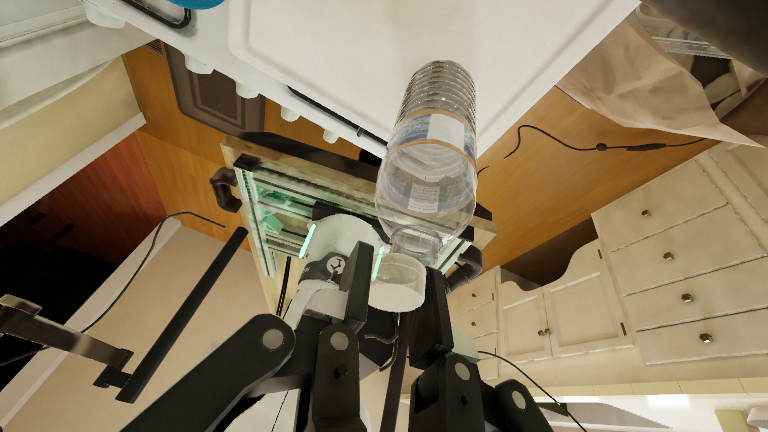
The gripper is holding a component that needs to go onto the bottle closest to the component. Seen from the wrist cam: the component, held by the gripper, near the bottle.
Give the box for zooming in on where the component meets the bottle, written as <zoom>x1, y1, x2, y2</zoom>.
<zoom>310, 170, 460, 320</zoom>
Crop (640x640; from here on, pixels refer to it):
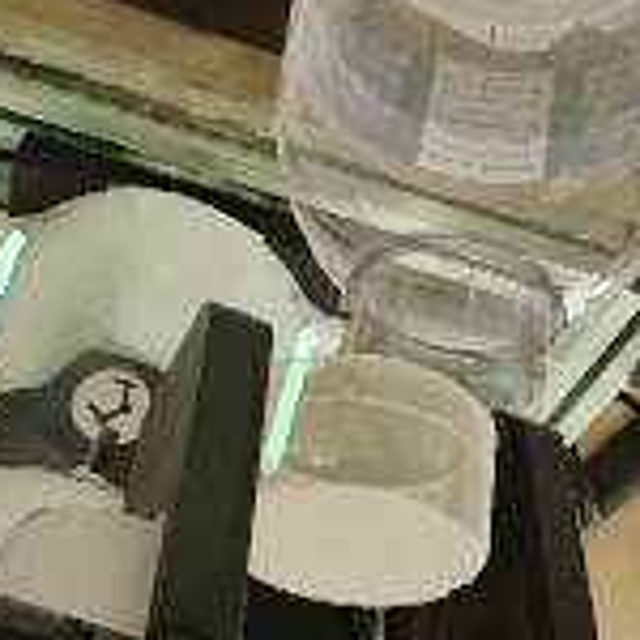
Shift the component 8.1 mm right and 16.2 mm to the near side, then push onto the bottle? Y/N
No. That move goes the wrong way. Swing the component's rear end 5 degrees left, pivoting on its leading end. Shift the component 8.1 mm right and 16.2 mm to the far side. Then guide it straight on.
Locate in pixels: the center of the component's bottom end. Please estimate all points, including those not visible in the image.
[360, 429]
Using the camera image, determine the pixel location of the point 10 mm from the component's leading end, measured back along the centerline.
[350, 519]
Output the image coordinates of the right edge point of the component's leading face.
[494, 446]
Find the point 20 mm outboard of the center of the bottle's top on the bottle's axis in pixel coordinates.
[418, 535]
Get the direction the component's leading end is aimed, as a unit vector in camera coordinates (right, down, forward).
[0.12, -0.74, 0.66]
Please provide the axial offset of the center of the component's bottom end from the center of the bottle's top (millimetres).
17.5
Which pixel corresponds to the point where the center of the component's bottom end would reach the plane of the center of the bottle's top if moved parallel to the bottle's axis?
[388, 293]
